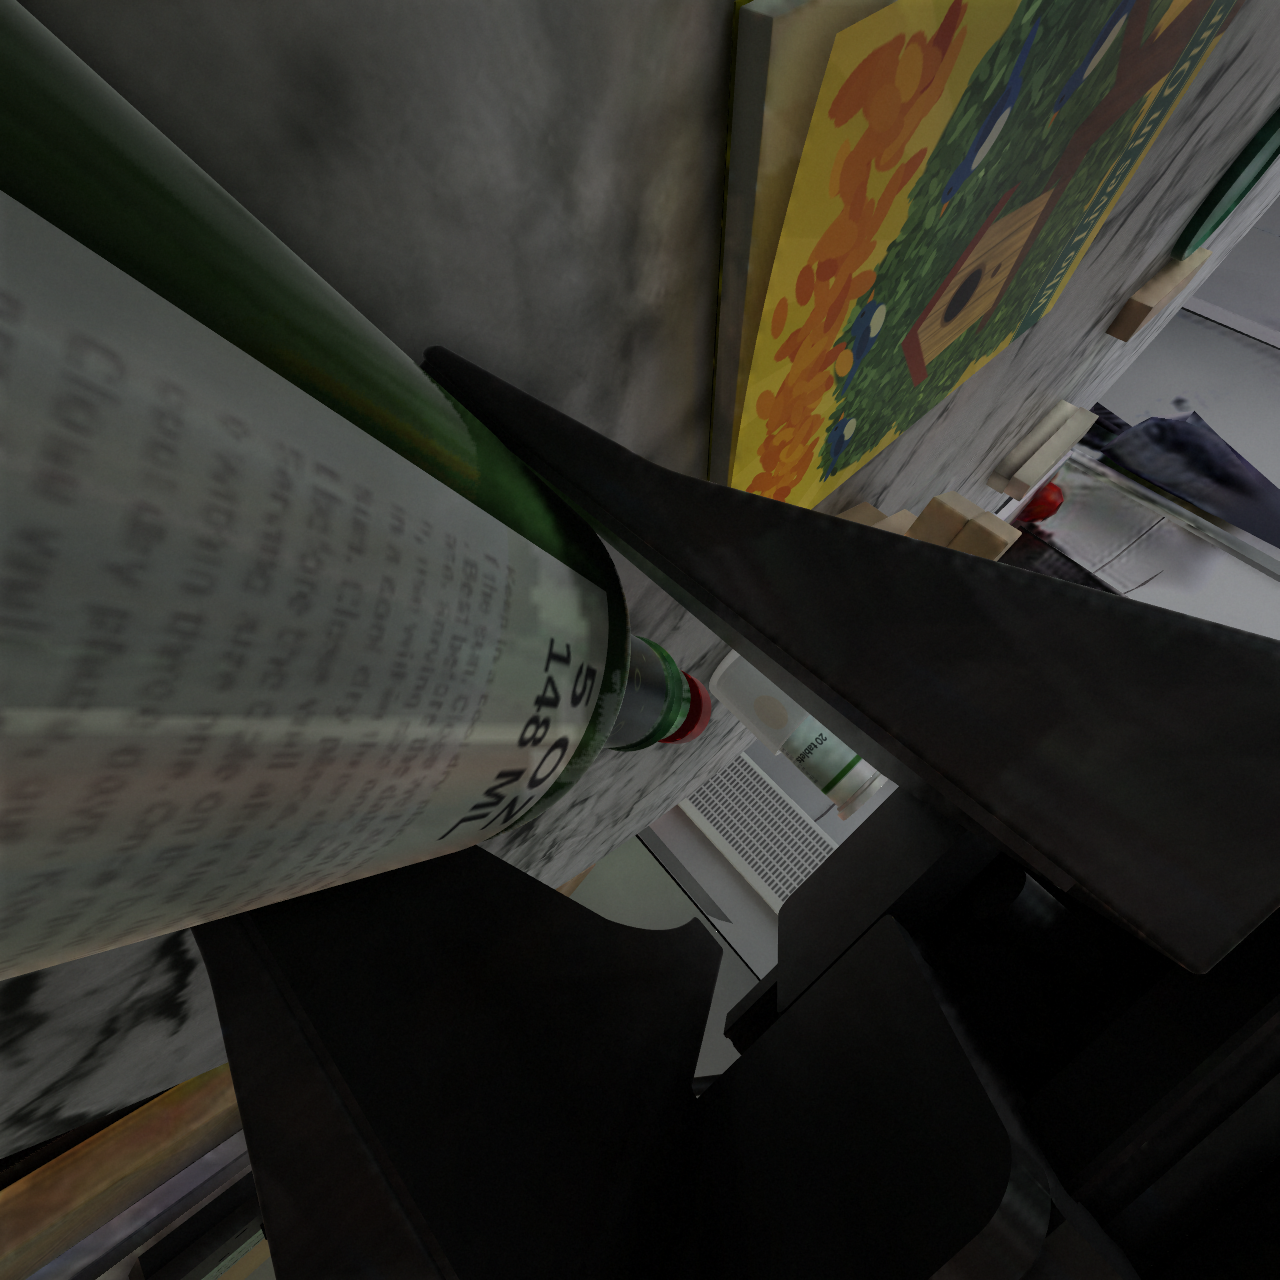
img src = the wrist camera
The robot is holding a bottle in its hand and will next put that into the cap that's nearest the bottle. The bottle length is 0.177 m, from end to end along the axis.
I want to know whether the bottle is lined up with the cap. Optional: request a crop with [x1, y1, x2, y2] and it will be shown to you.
[400, 540, 780, 920]
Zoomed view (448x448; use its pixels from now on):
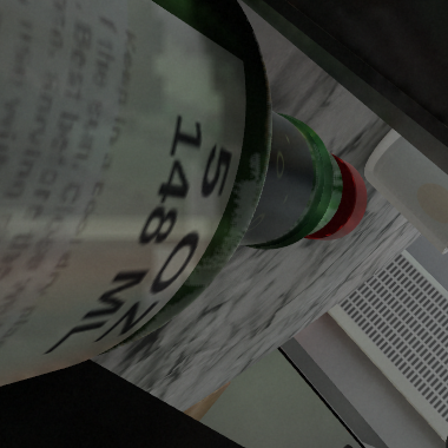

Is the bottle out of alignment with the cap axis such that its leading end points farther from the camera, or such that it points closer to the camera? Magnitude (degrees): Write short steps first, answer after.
Leading end at (294, 186)
50 mm back along its center line: (193, 162)
If it were straight, that would be at (192, 154)
The difference has a component of 4.1 px closer to the camera
At about 5.78 px/mm, that's 4.1 / 5.78 = 0.7 mm
Its rear end leans asin(0.7 / 50) = 1° that way, so its leading end points farther from the camera
Final answer: Farther, 1°

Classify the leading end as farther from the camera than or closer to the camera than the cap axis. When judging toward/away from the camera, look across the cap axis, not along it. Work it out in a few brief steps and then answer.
Leading end at (294, 186), cap at (313, 194)
Gap along the axis ≈ 27.1 mm
Pushed straight in, it lands at (326, 197)
Its miss has a component of 13.9 px closer to the camera
Scale that way ≈ 3.67 px/mm
Offset = 13.9 / 3.67 = 3.8 mm
Final answer: Closer

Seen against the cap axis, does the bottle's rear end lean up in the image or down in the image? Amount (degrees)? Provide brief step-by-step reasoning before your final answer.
Leading end at (294, 186)
50 mm back along its center line: (193, 162)
If it were straight, that would be at (192, 154)
The difference has a component of 7.3 px down in the image
At about 6.54 px/mm, that's 7.3 / 6.54 = 1.1 mm
Its rear end leans asin(1.1 / 50) = 1° that way, so its leading end points up in the image
Final answer: Down, 1°

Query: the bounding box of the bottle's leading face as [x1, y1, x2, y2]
[247, 137, 342, 237]

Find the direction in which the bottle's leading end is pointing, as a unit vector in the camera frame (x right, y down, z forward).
[0.32, 0.17, 0.93]

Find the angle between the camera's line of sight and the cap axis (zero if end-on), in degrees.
17°
